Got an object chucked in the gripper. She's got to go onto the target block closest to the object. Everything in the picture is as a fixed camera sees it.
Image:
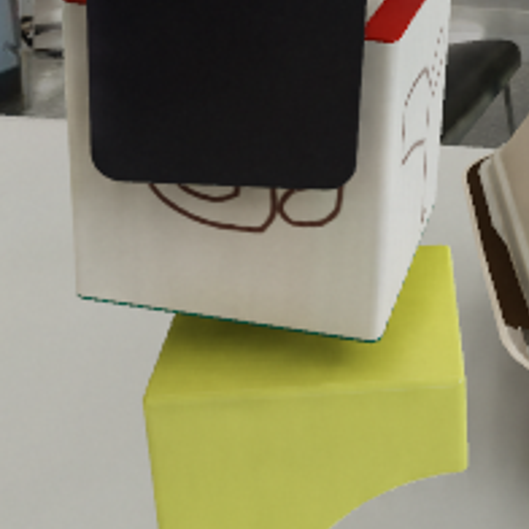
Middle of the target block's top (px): [314, 308]
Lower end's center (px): [273, 244]
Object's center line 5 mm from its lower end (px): [274, 202]
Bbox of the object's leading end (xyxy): [71, 166, 436, 345]
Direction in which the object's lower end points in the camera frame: [-0.08, 0.93, 0.35]
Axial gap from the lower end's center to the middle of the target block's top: 5.1 mm
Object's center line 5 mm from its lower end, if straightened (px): [269, 200]
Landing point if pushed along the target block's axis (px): [276, 287]
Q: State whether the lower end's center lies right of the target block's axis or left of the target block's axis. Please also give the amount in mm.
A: 3.8 mm left
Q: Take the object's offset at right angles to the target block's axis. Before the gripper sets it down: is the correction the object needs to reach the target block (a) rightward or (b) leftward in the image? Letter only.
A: a
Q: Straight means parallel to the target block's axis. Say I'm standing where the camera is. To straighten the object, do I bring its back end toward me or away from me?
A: Away
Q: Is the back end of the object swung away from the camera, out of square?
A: No
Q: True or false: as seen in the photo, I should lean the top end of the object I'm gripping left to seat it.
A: True
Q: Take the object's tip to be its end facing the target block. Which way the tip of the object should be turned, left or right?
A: It should be turned to the right.
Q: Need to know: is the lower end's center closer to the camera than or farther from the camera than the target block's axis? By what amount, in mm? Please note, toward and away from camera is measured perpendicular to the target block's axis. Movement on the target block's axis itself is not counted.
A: 5.7 mm farther
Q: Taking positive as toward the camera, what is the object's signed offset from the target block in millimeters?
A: -5.7 mm
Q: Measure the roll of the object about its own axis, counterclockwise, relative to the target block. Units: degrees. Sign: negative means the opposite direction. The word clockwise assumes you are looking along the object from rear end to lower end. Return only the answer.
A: -12.1
